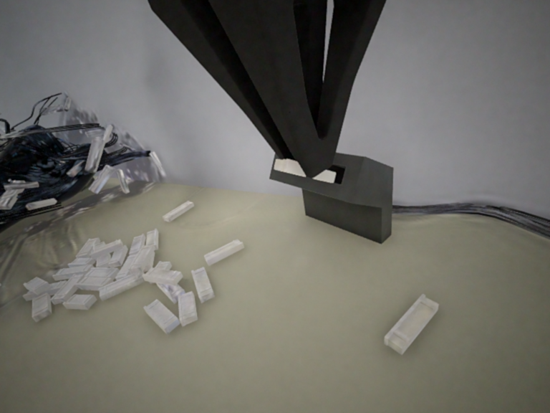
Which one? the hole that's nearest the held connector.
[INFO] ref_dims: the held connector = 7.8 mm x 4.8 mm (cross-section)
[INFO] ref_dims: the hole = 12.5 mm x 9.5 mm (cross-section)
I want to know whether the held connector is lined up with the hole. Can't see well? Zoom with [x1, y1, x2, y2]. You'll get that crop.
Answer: [270, 100, 400, 230]
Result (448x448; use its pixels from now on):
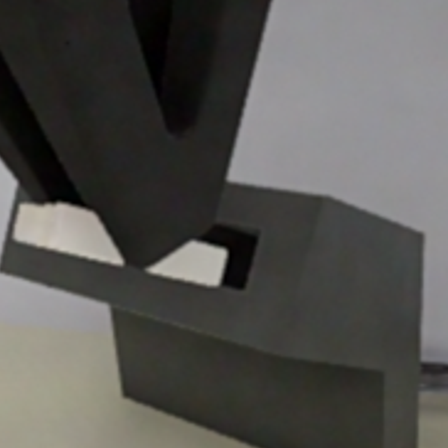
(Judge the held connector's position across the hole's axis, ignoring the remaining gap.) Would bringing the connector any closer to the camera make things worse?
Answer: Yes
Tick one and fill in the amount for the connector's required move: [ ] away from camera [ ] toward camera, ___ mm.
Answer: Away from camera, 9 mm
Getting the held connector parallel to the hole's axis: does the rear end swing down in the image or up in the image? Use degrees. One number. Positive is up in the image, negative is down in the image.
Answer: 0
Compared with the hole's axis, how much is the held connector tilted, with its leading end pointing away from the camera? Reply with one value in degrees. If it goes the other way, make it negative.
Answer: 0
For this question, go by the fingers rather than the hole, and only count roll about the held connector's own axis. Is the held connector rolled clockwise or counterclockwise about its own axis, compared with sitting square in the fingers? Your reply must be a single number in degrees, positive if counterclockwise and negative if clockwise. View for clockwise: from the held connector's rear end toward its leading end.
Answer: 1
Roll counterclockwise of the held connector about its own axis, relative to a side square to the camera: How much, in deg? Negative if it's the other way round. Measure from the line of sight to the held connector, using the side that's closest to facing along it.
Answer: 3
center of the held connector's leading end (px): (199, 264)
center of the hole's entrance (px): (219, 253)
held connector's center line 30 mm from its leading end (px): (43, 223)
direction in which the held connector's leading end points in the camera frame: [0.72, 0.08, 0.69]
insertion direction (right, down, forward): [0.72, 0.07, 0.69]
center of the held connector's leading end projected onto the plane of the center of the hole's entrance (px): (265, 280)
